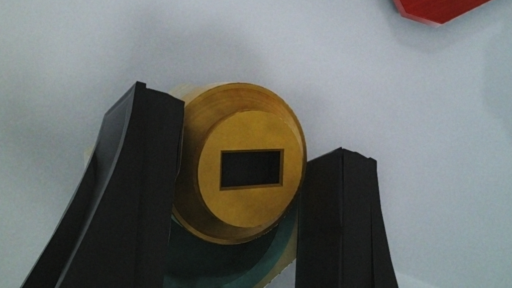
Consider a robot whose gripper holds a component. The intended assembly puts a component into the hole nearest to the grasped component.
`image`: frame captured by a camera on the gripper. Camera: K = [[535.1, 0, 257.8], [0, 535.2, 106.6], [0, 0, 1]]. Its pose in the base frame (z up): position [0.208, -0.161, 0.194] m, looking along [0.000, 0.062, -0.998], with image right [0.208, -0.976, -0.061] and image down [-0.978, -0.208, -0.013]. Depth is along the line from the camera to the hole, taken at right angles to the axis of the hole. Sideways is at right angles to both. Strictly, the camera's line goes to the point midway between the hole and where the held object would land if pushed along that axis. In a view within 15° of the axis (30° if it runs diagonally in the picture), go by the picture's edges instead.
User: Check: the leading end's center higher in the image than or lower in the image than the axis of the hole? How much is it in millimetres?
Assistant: higher, 14.3 mm
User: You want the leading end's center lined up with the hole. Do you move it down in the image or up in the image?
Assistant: down
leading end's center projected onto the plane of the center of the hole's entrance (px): [222, 157]
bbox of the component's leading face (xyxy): [149, 81, 290, 234]
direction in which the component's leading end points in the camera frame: [-0.47, -0.06, 0.88]
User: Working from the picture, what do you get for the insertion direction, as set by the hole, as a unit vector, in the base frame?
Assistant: [0.00, 0.52, -0.86]
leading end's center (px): [224, 159]
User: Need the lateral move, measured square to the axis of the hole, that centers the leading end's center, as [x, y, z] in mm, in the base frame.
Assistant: [-15.6, -0.9, -0.5]
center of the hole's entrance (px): [213, 212]
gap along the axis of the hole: 1.9 mm
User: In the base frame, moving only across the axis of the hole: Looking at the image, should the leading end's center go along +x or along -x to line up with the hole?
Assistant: -x
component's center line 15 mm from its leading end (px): [249, 167]
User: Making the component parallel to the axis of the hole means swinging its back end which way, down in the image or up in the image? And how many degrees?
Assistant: down, 2 deg
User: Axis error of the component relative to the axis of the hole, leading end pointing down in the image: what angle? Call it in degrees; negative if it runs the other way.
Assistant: +2
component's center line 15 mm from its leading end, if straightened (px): [248, 169]
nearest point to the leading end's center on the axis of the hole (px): [216, 214]
